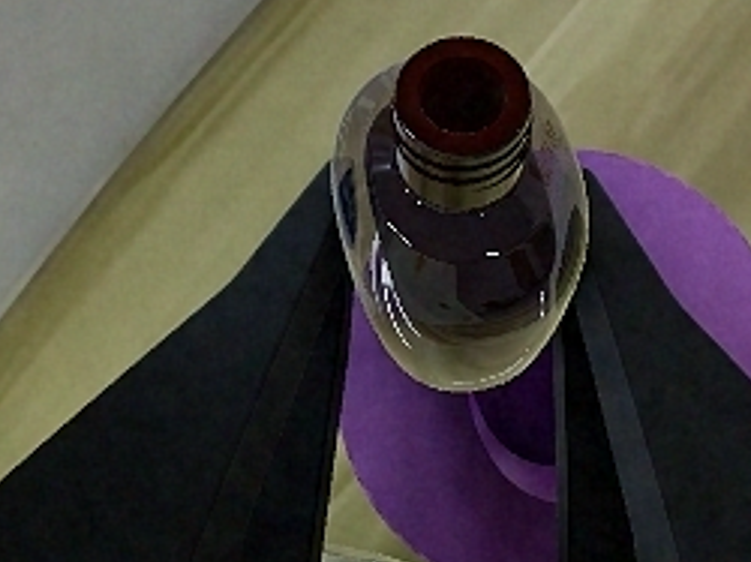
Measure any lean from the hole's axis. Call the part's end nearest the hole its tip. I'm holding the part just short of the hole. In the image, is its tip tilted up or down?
Down
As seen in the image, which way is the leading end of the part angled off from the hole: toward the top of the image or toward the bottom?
bottom
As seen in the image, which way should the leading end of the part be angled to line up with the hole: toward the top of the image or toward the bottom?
top
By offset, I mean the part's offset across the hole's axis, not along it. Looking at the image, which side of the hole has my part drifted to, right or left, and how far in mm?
Left, 16.3 mm
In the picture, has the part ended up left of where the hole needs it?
Yes
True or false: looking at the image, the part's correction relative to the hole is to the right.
True
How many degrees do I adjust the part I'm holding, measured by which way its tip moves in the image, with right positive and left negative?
2°
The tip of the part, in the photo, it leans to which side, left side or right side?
left
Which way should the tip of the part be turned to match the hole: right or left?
Right
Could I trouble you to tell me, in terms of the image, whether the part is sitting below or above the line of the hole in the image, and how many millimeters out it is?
Above, 14.6 mm
